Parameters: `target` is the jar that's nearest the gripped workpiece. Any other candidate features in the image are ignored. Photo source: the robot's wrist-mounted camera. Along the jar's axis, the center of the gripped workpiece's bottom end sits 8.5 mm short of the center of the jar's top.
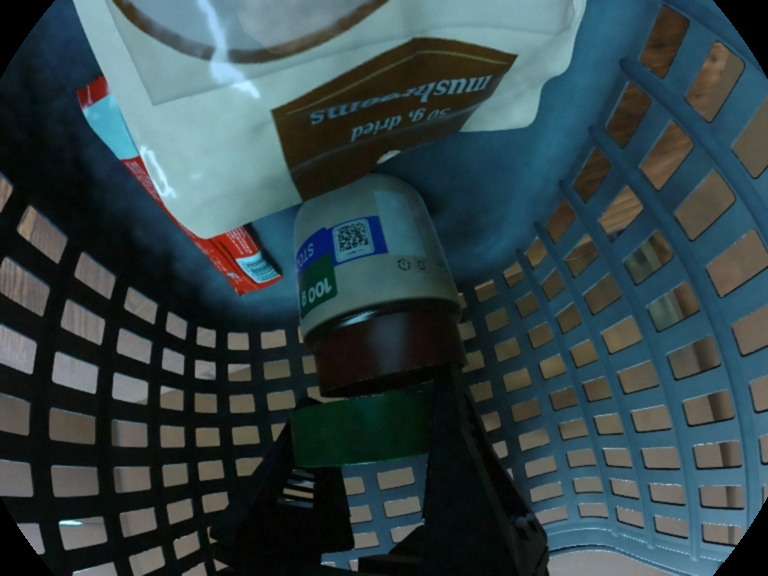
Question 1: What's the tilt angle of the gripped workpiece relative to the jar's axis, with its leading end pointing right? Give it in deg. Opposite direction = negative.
4
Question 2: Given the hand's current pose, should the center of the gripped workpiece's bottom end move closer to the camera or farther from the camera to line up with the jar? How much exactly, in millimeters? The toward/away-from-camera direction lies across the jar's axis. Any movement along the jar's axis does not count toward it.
Unclear from this view: probably between 12.0 mm closer and 2.0 mm farther. I'd look again from closer, or from another side.
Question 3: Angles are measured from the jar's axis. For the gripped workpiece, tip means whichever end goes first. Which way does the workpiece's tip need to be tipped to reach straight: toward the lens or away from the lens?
Toward the lens, by 6°.
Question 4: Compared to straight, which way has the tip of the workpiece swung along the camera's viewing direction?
Away from the camera
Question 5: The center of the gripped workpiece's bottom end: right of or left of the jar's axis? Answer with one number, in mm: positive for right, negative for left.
-10.8
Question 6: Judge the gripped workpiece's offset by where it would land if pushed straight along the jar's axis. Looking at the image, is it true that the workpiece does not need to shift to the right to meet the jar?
No
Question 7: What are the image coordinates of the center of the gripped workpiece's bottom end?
(373, 410)
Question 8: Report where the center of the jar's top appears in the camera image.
(395, 383)
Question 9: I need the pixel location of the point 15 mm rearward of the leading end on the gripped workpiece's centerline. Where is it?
(378, 446)
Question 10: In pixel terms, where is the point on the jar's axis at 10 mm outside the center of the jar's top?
(400, 407)
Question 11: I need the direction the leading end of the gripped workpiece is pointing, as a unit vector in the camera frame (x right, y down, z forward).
[-0.14, -0.85, 0.51]
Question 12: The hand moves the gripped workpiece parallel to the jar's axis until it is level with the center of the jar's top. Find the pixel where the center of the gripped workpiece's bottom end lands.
(369, 390)
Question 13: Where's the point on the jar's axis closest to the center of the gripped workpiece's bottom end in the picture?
(399, 404)
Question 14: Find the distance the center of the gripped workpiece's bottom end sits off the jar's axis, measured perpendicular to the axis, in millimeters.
12.6
